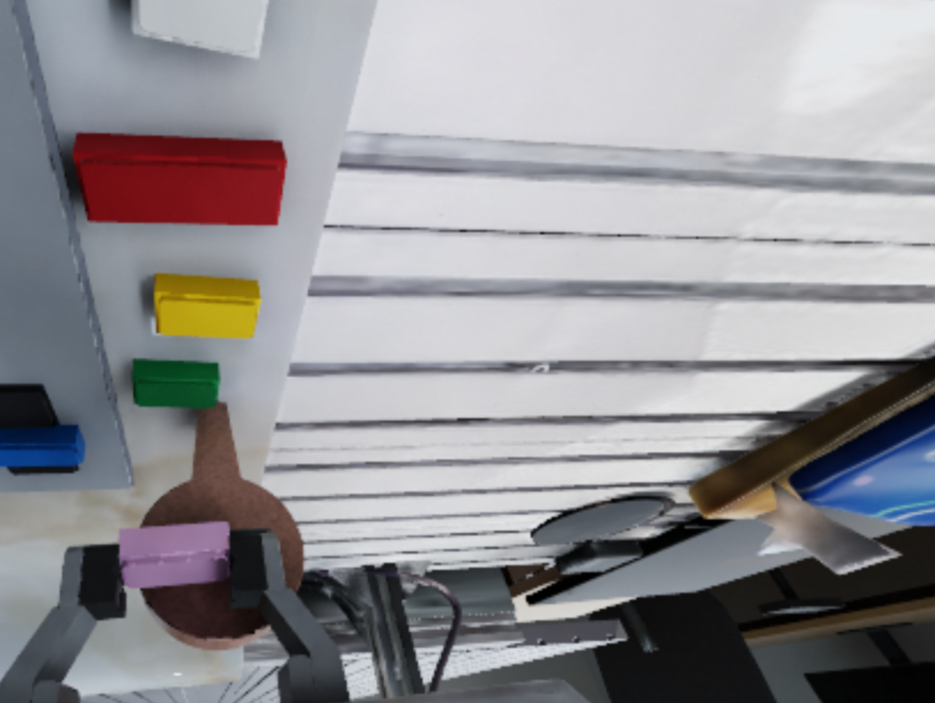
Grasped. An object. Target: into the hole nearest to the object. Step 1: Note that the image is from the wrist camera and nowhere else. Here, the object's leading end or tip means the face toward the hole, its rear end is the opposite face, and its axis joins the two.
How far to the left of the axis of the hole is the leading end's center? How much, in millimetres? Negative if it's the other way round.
13.9
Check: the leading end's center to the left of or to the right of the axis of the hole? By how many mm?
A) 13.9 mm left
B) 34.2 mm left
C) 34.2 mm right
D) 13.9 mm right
A
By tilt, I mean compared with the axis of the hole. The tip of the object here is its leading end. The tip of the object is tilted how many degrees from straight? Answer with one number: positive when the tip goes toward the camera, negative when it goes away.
+11.9°
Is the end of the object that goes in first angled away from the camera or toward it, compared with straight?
toward
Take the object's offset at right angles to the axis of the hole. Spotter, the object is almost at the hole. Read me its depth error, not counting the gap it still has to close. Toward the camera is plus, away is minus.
+10.9 mm
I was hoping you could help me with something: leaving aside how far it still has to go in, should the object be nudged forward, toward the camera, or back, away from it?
back
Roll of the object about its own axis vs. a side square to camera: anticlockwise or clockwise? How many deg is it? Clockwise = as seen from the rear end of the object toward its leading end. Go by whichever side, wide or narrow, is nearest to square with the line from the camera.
clockwise, 4.5 degrees
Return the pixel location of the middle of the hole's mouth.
(220, 549)
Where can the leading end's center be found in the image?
(177, 569)
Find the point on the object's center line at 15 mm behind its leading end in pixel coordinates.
(174, 543)
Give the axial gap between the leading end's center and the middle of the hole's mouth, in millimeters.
11.5 mm
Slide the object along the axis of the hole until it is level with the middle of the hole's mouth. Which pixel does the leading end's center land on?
(179, 580)
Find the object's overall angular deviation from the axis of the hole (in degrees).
12.0 degrees
